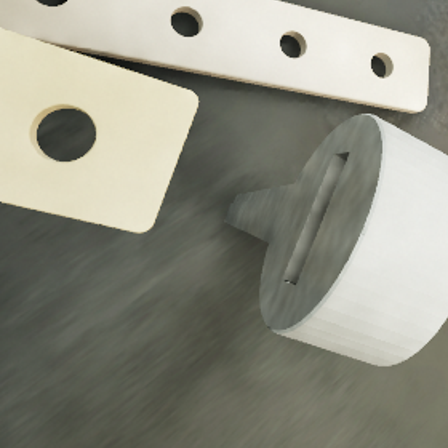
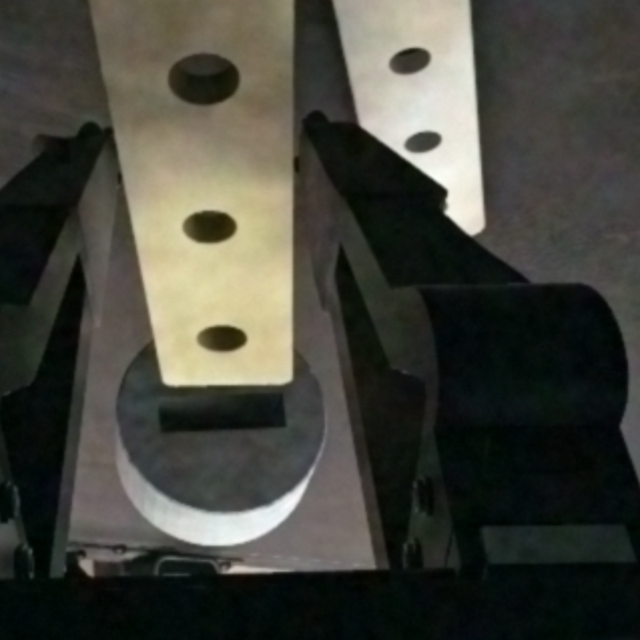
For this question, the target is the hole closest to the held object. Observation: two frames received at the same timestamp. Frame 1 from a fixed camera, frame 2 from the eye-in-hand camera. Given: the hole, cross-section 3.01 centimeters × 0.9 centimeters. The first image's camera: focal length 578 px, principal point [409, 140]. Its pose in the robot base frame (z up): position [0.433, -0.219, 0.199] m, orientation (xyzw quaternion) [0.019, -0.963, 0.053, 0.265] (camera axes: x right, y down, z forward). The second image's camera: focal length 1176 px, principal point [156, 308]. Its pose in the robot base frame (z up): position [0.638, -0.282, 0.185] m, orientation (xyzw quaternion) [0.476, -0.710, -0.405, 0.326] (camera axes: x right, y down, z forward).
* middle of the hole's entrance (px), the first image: [316, 215]
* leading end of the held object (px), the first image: [177, 163]
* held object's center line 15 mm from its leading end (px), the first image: [91, 138]
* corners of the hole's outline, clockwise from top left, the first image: [333, 154], [350, 151], [296, 285], [282, 279]
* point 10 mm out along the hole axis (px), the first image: [275, 197]
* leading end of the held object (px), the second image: [228, 373]
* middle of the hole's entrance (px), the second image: [221, 412]
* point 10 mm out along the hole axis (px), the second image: [225, 395]
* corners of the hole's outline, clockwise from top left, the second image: [157, 397], [282, 392], [286, 427], [160, 432]
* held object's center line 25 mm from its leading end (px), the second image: [223, 309]
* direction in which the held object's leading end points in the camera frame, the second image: [0.09, 0.55, 0.83]
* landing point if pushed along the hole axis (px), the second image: [215, 427]
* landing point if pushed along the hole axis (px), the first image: [319, 224]
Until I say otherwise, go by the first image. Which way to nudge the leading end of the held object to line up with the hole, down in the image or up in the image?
up
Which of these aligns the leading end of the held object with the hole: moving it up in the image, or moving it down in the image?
up
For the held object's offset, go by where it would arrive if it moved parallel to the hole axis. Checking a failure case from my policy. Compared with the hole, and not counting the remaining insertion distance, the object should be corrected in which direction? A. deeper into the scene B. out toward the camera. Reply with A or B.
A
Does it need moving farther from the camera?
Yes.
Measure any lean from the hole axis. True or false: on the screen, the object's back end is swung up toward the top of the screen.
False
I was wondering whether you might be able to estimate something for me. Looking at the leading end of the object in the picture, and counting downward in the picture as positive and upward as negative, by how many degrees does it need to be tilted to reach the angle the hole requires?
+7.6°
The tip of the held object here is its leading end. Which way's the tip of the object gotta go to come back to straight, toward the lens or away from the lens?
Away
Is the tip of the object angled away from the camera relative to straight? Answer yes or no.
no
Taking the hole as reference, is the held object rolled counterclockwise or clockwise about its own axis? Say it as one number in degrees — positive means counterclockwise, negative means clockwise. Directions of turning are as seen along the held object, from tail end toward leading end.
-4.3
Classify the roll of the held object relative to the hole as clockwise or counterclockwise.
clockwise
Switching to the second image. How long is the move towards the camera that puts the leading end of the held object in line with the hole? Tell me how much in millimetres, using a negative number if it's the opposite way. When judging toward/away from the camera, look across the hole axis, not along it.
-4
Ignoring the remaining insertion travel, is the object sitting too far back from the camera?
No.
